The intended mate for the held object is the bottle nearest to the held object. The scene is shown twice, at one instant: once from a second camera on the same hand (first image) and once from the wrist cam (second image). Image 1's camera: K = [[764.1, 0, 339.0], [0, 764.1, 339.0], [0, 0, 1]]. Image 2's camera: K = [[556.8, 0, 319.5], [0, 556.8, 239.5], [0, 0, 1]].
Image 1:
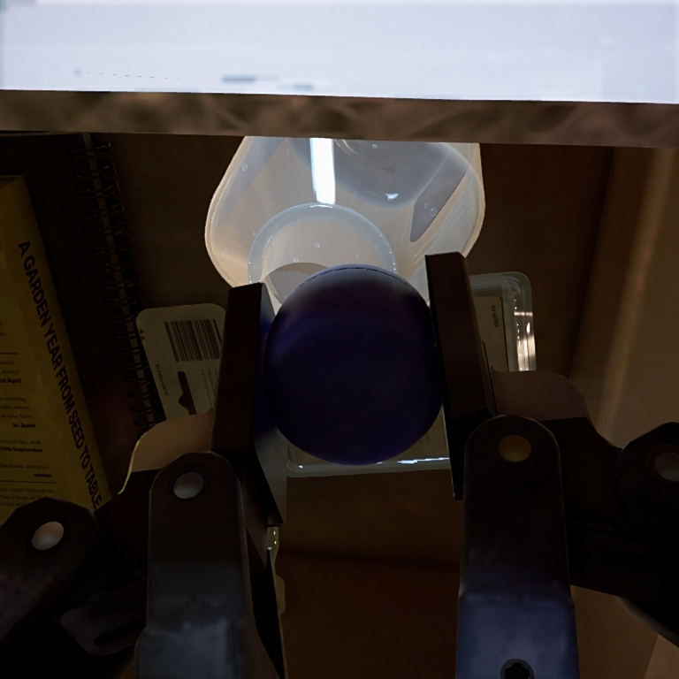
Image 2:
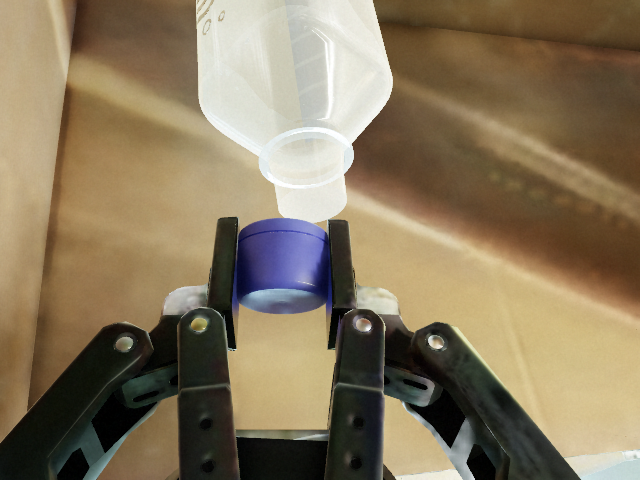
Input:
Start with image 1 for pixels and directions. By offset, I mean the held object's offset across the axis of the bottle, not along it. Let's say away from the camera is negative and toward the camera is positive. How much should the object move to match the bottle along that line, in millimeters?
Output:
-4.7 mm
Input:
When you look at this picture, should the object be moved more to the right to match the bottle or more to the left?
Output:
left
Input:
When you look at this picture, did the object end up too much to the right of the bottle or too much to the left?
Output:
right
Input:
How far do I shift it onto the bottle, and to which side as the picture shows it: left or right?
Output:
9.8 mm to the left
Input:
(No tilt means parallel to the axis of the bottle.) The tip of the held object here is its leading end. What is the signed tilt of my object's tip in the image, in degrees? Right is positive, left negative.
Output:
-4°
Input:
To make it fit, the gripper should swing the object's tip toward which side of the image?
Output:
Right
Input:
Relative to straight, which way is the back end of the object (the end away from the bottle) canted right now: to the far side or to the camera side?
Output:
Camera side
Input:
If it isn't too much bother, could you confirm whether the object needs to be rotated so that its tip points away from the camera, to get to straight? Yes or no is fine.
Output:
No
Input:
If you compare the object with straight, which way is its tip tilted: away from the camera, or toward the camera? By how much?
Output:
Away from the camera, 7 degrees
